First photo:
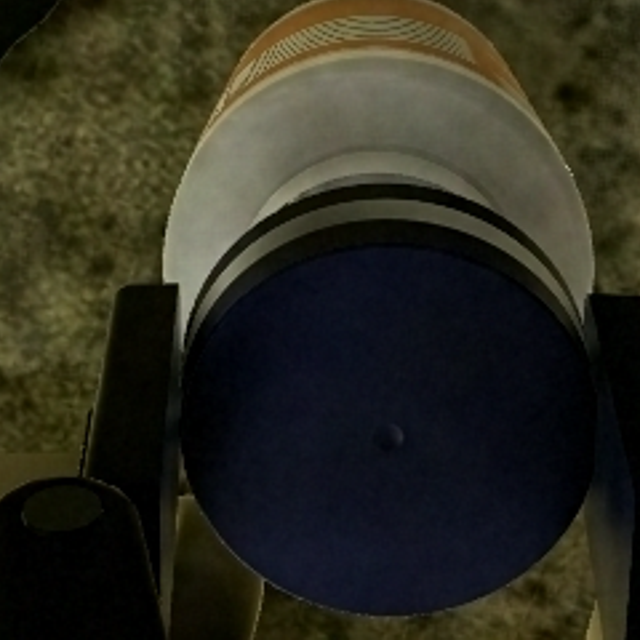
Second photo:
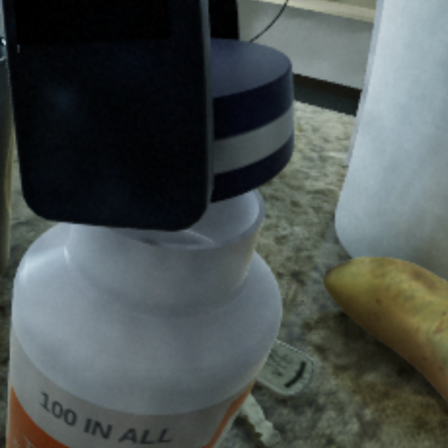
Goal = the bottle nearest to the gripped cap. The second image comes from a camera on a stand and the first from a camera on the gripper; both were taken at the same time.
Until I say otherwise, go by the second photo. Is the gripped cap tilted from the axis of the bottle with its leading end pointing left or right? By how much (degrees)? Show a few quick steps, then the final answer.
Leading end at [165, 145]
10 mm back along its center line: [163, 84]
If it were straight, that would be at [175, 85]
The difference has a component of 11.5 px left
At about 6.54 px/mm, that's 11.5 / 6.54 = 1.8 mm
Its rear end leans asin(1.8 / 10) = 10° that way, so its leading end points right
=> 10° right

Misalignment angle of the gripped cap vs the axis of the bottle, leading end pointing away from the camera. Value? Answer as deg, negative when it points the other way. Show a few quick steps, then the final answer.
Leading end at [165, 145]
10 mm back along its center line: [163, 84]
If it were straight, that would be at [175, 85]
The difference has a component of 0.0 px towards the camera
At about 1.94 px/mm, that's 0.0 / 1.94 = 0.0 mm
Its rear end leans asin(0.0 / 10) = 0° that way
=> 0
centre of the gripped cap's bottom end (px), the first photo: [383, 368]
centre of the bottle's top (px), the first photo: [378, 321]
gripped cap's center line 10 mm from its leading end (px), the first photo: [387, 419]
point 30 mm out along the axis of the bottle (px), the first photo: [383, 420]
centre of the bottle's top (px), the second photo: [172, 192]
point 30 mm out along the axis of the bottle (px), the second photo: [200, 9]
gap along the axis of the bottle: 8.1 mm
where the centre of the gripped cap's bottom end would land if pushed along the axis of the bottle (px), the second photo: [157, 190]
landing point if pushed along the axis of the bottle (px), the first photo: [382, 343]
